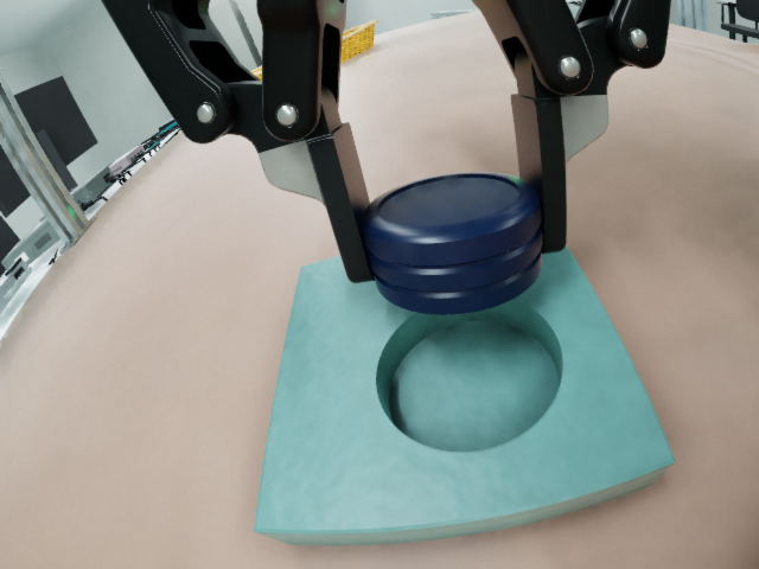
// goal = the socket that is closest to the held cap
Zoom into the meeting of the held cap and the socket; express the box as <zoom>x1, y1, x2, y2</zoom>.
<zoom>290, 119, 740, 569</zoom>
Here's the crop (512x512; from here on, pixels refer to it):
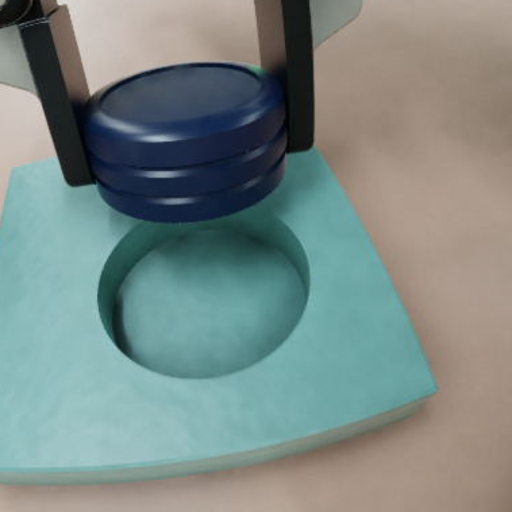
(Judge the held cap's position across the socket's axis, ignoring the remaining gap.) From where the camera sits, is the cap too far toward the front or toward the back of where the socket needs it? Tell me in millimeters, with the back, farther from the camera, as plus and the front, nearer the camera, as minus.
+24.0 mm
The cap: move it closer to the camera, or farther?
Closer
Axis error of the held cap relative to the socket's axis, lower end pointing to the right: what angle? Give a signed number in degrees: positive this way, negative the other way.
-4
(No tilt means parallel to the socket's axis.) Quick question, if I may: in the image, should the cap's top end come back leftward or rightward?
It should come back 4° leftward.
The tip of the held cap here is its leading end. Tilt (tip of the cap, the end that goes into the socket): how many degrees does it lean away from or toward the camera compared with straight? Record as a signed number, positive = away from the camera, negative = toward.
-11°
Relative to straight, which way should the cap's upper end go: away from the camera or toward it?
Its upper end should go toward the camera.
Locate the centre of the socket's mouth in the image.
(201, 277)
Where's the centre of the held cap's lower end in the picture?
(190, 167)
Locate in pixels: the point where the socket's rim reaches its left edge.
(97, 296)
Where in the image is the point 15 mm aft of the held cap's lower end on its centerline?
(182, 108)
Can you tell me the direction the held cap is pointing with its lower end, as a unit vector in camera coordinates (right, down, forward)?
[0.22, 0.84, 0.50]
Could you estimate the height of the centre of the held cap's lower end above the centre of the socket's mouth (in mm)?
10.4
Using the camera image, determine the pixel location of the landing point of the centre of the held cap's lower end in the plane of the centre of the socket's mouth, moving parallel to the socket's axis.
(197, 197)
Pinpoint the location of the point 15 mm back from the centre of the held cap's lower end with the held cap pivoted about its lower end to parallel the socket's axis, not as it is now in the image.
(179, 115)
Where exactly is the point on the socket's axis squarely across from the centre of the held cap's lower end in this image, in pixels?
(194, 247)
